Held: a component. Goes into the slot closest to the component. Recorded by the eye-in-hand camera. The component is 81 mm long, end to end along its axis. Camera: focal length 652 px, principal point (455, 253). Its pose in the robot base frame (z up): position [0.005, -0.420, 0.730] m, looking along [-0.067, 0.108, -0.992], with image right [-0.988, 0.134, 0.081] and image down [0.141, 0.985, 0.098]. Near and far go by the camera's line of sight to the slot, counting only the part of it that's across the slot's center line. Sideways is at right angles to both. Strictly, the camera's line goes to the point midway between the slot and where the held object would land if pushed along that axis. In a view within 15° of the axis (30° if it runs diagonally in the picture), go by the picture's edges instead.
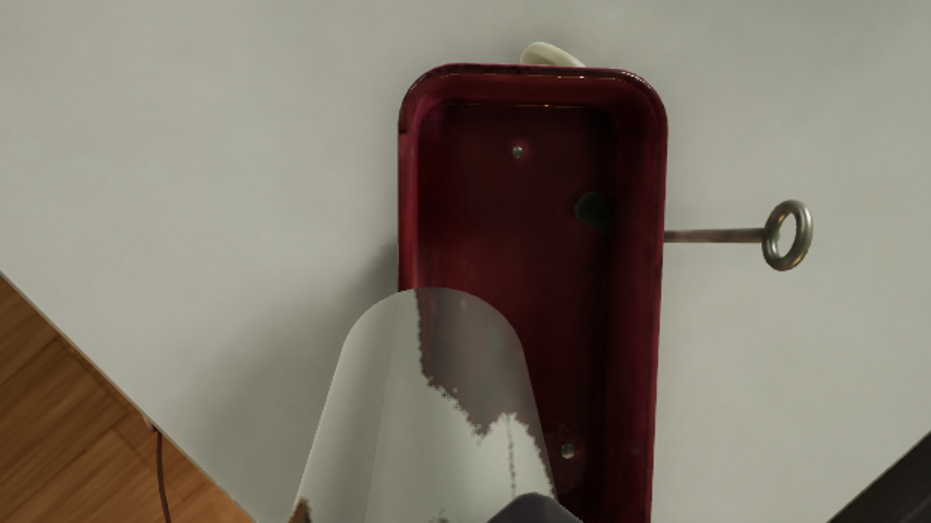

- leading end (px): (432, 370)
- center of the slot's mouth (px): (531, 343)
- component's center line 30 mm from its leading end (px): (428, 492)
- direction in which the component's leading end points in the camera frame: [-0.02, -0.34, 0.94]
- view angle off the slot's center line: 18°
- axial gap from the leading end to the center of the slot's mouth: 9.3 mm

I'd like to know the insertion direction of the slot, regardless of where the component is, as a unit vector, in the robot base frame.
[0.00, 0.00, -1.00]

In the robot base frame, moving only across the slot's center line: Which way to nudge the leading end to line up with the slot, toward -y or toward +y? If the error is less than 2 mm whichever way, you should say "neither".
neither

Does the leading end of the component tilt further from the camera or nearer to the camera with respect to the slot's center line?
nearer

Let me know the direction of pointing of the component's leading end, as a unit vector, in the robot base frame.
[-0.10, -0.24, -0.97]

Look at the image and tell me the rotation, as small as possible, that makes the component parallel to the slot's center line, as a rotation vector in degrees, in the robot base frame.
[14, -6, 0]

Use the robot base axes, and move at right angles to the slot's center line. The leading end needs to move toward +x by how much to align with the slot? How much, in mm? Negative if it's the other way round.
-18.7

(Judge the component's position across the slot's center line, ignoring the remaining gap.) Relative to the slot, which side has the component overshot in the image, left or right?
Left

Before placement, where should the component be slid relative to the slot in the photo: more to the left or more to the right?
It should be slid more to the right.
